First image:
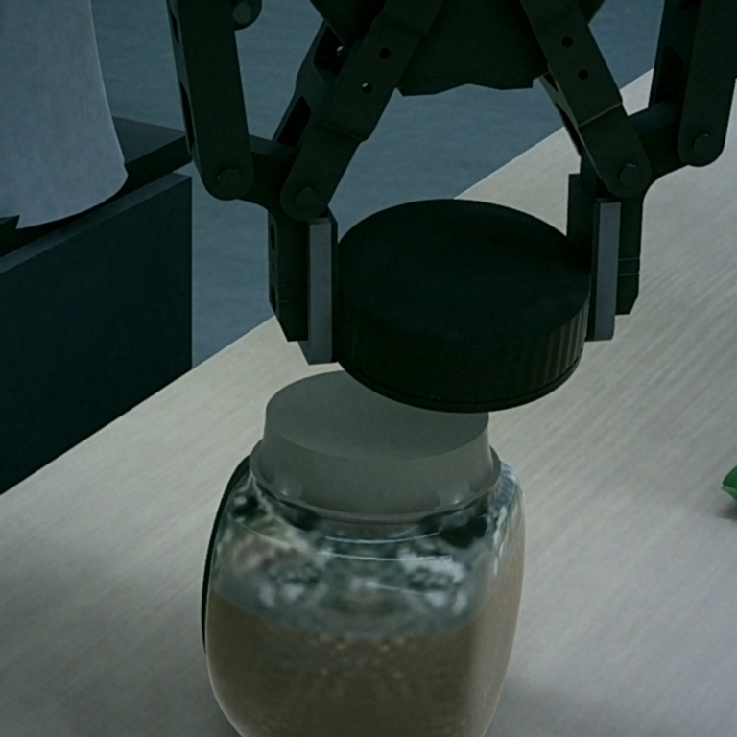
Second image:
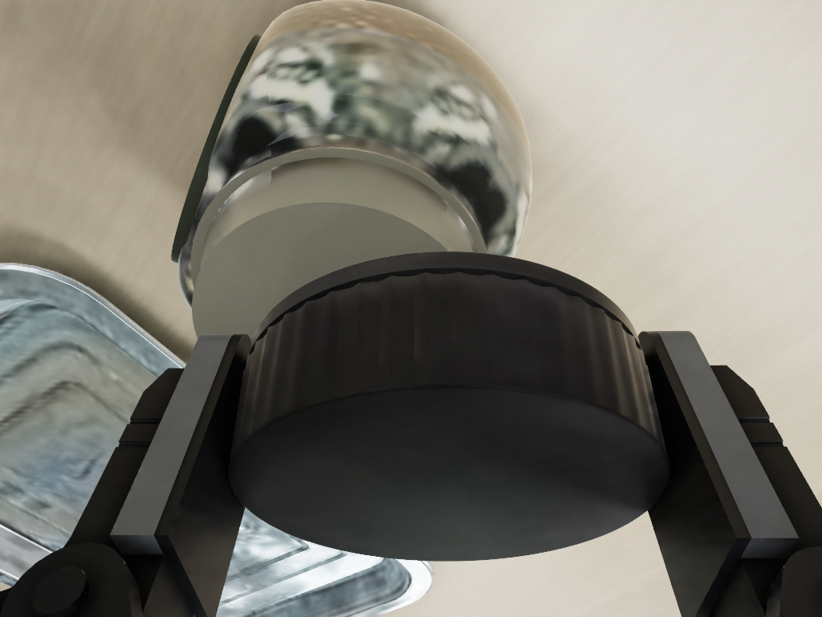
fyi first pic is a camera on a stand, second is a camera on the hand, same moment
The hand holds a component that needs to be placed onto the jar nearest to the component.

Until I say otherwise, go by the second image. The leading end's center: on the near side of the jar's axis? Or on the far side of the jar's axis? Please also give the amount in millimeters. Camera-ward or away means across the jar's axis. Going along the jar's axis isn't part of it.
4.9 mm to the near side
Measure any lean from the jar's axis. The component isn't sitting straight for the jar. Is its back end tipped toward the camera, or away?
Away
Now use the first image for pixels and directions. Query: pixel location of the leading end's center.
(454, 334)
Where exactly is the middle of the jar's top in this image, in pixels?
(377, 412)
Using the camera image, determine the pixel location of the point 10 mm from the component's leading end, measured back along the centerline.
(457, 301)
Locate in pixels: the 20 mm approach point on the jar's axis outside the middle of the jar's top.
(379, 337)
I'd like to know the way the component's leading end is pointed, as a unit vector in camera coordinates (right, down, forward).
[-0.05, 0.80, 0.60]
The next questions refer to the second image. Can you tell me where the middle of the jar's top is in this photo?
(337, 329)
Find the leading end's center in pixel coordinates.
(442, 382)
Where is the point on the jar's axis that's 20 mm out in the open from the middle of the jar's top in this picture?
(326, 406)
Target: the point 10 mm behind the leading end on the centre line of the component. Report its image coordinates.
(443, 437)
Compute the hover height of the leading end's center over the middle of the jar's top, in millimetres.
18.3
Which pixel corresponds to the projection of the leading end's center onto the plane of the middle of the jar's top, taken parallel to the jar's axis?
(438, 314)
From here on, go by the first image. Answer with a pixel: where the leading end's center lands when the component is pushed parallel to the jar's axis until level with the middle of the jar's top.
(451, 402)
